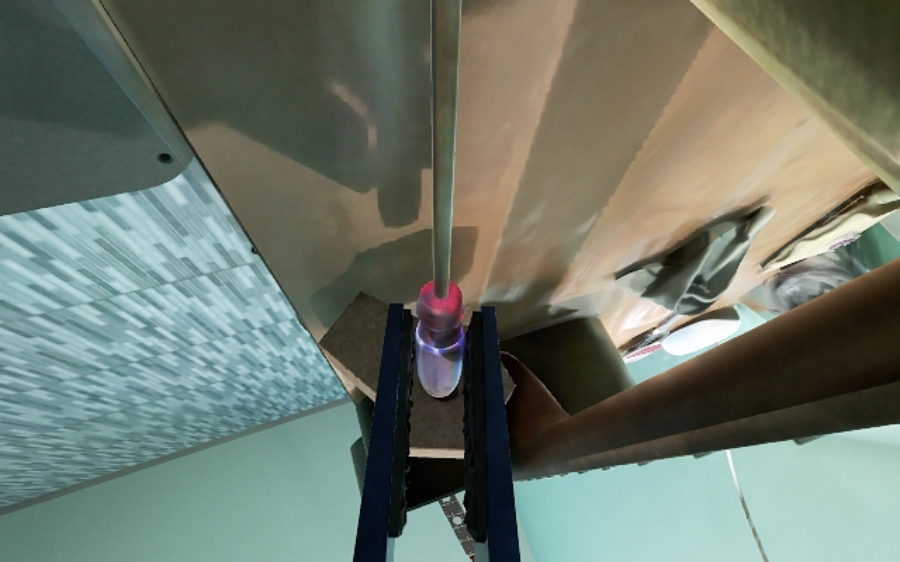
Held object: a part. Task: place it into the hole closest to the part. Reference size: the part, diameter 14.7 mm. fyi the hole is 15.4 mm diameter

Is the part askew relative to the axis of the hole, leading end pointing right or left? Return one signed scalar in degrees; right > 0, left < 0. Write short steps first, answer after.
Leading end at (439, 381)
50 mm back along its center line: (440, 308)
If it were straight, that would be at (444, 333)
The difference has a component of 4.2 px left
At about 3.89 px/mm, that's 4.2 / 3.89 = 1.1 mm
Its back end leans asin(1.1 / 50) = 1° that way, so its leading end points right
So: +1

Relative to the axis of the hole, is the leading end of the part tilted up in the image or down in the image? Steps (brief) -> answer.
Leading end at (439, 381)
50 mm back along its center line: (440, 308)
If it were straight, that would be at (444, 333)
The difference has a component of 25.1 px up in the image
At about 3.62 px/mm, that's 25.1 / 3.62 = 6.9 mm
Its back end leans asin(6.9 / 50) = 8° that way, so its leading end points down in the image
So: down

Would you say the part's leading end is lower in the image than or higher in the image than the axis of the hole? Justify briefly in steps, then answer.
Leading end at (439, 381), hole at (444, 382)
Gap along the axis ≈ 18.6 mm
Pushed straight in, it lands at (438, 393)
Its miss has a component of 10.9 px down in the image
Scale that way ≈ 2.49 px/mm
Offset = 10.9 / 2.49 = 4.4 mm
So: lower

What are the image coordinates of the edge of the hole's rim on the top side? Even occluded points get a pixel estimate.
(444, 363)

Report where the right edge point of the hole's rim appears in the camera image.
(463, 382)

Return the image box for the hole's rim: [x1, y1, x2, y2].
[425, 363, 462, 401]

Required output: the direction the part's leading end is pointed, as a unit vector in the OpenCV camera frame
[-0.03, 0.58, 0.81]

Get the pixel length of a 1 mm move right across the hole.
2.5
